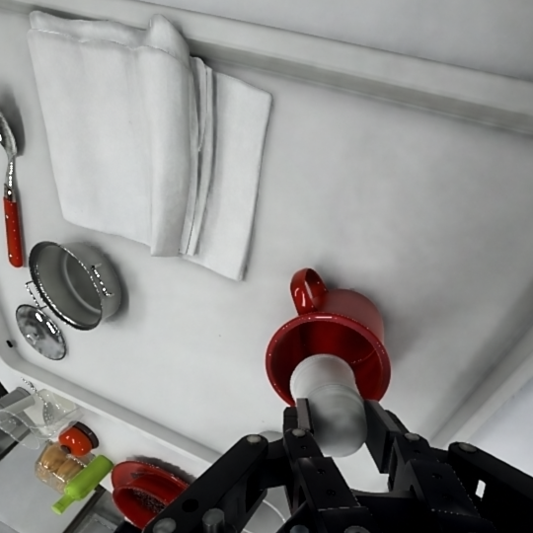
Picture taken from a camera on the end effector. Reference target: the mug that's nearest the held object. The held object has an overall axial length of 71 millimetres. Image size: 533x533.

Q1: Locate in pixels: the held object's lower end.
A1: (322, 384)
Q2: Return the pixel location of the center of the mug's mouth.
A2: (323, 373)
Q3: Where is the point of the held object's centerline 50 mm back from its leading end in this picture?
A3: (334, 417)
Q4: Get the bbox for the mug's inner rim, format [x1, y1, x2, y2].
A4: [270, 320, 383, 416]
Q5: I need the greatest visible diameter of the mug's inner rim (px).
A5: 115 px
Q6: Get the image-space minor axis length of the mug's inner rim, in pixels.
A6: 93 px
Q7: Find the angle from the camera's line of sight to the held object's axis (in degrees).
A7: 23°
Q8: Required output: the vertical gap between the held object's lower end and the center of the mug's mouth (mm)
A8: 9.8 mm
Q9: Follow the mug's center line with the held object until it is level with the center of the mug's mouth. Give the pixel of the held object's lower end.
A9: (324, 377)
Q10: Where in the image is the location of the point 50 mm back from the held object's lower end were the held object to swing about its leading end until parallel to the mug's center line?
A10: (305, 431)
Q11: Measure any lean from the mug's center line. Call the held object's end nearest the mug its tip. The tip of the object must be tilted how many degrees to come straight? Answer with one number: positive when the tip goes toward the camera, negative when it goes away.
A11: +18°
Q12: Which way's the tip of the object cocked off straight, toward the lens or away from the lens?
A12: Away
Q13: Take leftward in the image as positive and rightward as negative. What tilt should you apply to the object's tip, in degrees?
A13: -14°
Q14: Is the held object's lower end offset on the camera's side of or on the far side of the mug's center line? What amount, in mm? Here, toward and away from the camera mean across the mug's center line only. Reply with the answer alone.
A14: Far side, 3.0 mm
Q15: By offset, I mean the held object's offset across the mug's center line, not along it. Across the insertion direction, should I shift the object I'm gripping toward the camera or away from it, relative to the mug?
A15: I should shift it toward the camera.
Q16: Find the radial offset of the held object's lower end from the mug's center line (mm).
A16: 3.6 mm
